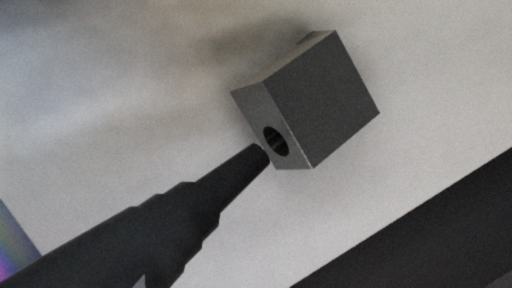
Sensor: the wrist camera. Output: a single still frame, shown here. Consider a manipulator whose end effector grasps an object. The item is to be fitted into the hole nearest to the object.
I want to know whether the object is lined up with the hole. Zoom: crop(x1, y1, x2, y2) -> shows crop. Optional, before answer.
crop(150, 50, 310, 210)
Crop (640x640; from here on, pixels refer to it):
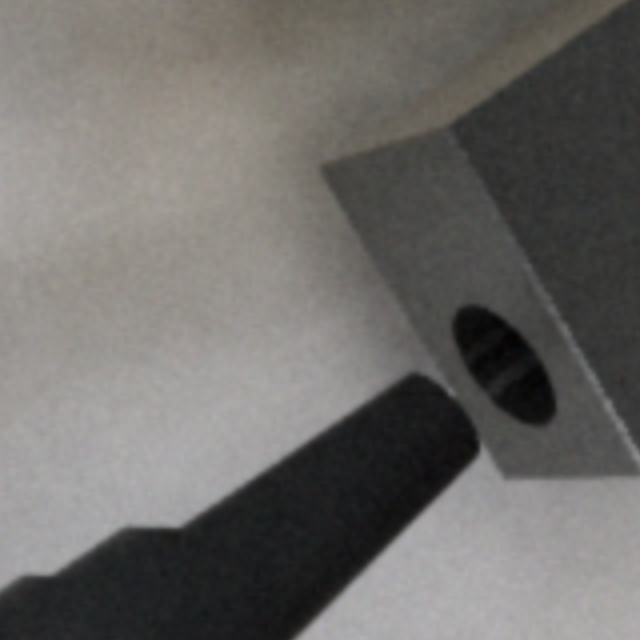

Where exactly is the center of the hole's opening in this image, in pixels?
(503, 366)

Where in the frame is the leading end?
(441, 417)

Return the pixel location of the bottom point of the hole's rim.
(548, 423)

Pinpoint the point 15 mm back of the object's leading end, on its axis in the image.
(320, 515)

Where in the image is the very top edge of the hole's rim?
(459, 308)

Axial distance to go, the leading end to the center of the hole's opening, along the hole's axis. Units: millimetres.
9 mm

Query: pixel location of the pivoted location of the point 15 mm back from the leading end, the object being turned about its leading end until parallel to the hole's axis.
(318, 512)

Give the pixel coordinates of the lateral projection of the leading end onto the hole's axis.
(433, 420)

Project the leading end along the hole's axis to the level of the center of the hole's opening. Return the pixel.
(511, 362)

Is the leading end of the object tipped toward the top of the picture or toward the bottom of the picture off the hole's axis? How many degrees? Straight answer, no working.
1.2° up

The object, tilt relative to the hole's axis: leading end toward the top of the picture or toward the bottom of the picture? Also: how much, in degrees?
1.2° up

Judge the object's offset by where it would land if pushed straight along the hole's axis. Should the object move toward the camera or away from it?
away

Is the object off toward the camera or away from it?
toward
